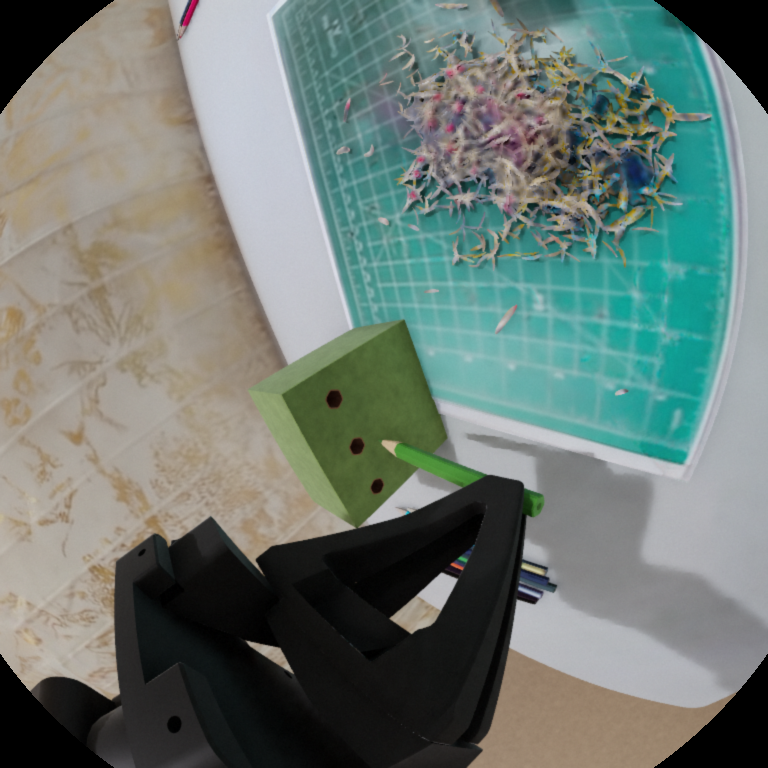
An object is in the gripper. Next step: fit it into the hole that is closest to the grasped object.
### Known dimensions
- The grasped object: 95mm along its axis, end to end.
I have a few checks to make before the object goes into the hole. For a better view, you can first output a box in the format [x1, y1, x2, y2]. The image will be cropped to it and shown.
[330, 390, 430, 490]
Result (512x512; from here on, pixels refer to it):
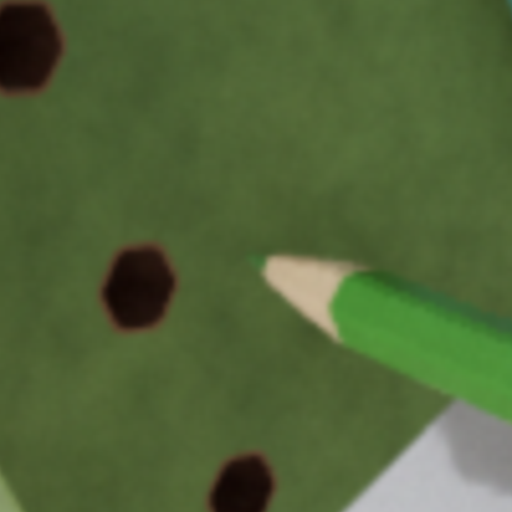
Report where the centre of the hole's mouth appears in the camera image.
[139, 288]
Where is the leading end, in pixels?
[248, 256]
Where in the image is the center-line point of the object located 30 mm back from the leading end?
[428, 335]
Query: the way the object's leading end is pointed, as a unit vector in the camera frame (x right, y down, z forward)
[-0.54, -0.09, 0.84]
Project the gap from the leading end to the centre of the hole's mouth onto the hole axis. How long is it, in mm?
8.1 mm
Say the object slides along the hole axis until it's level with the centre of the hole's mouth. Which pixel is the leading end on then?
[199, 244]
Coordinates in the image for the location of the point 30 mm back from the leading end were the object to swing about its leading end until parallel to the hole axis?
[465, 307]
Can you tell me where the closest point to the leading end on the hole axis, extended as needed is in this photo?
[187, 302]
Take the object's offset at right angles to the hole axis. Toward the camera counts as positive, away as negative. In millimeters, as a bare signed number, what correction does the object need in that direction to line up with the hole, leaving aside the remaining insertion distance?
6.3
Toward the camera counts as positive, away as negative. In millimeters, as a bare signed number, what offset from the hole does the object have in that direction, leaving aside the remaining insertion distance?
-6.3
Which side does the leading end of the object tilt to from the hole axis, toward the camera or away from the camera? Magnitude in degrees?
away, 7 deg
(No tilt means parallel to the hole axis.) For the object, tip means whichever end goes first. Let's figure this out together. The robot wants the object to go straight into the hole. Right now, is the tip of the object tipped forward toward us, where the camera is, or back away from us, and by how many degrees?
Back away from us, 7 degrees.
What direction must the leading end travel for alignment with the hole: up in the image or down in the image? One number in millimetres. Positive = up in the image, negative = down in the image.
-6.1
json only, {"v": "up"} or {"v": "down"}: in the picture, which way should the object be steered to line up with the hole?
{"v": "down"}
